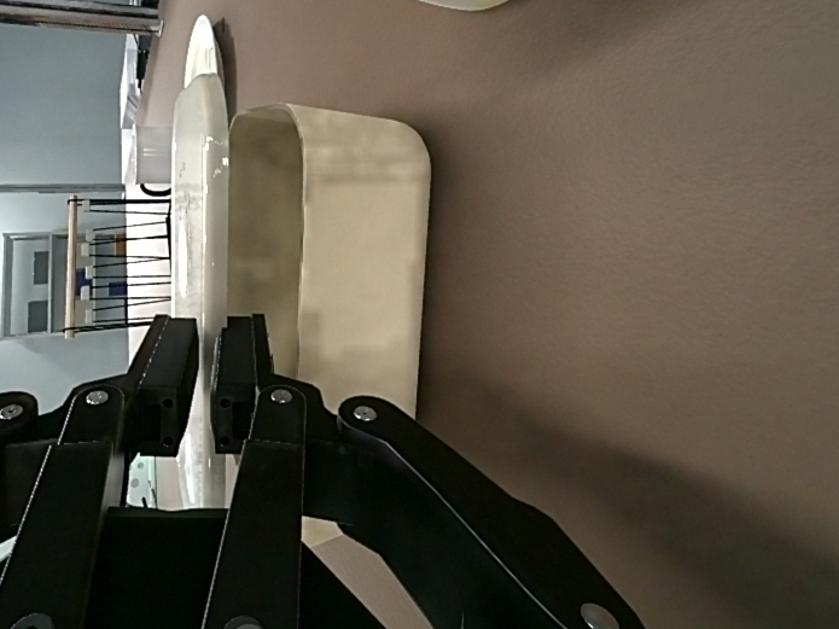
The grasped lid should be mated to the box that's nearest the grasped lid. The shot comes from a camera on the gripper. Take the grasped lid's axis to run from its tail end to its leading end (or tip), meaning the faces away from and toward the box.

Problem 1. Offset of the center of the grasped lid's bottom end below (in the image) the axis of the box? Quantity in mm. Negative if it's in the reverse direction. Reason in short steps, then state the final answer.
Leading end at [199, 301], box at [251, 307]
Gap along the axis ≈ 26.8 mm
Pushed straight on, it lands at [254, 297]
Its miss has a component of 10.0 px up in the image
Scale that way ≈ 2.12 px/mm
Offset = 10.0 / 2.12 = 4.7 mm
=> -4.7
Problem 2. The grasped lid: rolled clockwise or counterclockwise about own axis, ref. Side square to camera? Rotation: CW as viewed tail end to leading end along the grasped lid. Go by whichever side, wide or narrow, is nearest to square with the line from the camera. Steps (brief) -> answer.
Across its leading end, its midline runs from [197, 506] to [200, 83]
Square to the camera, that would run from [209, 549] to [191, 101]
So it's rolled about 18° clockwise
=> Clockwise
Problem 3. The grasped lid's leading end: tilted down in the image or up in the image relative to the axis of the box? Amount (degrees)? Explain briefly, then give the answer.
Leading end at [199, 301]
10 mm back along its center line: [177, 303]
If it were straight, that would be at [177, 303]
The difference has a component of 0.3 px up in the image
At about 2.24 px/mm, that's 0.3 / 2.24 = 0.1 mm
Its tail end leans asin(0.1 / 10) = 1° that way, so its leading end points down in the image
=> Down, 1 degree
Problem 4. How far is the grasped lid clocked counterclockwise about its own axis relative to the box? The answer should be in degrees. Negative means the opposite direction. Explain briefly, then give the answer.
Across its leading end, its midline runs from [197, 506] to [200, 83]
Matched to the box, that would run from [197, 501] to [201, 82]
So it's rolled about 2° counterclockwise
=> 2
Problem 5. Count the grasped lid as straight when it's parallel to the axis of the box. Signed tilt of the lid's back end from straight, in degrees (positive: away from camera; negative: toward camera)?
+3°
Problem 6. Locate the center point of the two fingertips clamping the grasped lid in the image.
[209, 342]
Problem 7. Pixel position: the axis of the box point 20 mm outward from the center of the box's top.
[211, 311]
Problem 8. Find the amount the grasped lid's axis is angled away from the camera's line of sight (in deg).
82 degrees
